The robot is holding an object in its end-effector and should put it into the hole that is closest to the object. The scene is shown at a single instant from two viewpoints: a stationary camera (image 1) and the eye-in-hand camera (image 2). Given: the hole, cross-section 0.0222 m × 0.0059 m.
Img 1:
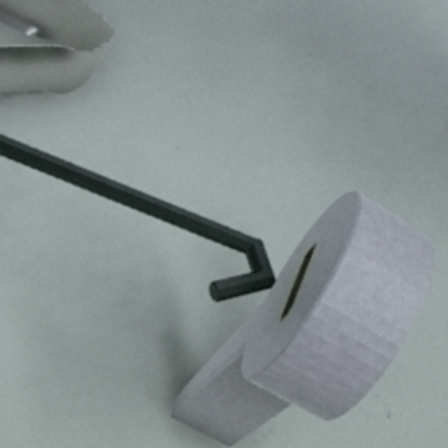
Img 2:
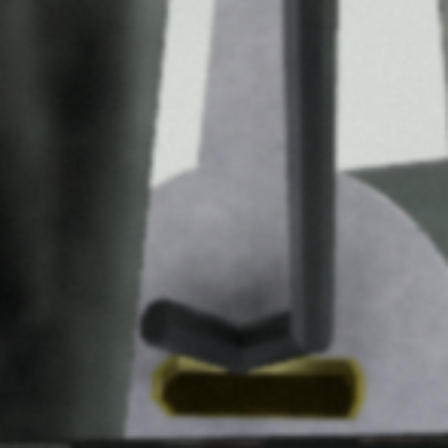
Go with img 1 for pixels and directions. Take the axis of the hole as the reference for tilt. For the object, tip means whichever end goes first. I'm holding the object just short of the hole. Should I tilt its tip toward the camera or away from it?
Away from the camera.
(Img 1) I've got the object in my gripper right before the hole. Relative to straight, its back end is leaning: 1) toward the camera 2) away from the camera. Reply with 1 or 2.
2
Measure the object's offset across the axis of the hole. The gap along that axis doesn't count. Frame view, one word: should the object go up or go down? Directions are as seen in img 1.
up
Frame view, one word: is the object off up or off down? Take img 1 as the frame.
down
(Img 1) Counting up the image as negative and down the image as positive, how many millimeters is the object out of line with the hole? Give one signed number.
+3.1 mm
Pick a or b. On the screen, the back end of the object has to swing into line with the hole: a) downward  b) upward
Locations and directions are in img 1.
b
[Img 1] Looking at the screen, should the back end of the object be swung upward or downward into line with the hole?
upward
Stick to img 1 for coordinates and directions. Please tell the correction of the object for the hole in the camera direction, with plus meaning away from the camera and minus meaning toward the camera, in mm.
-0.8 mm
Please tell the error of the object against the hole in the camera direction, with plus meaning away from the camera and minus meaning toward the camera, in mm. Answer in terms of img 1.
+0.8 mm
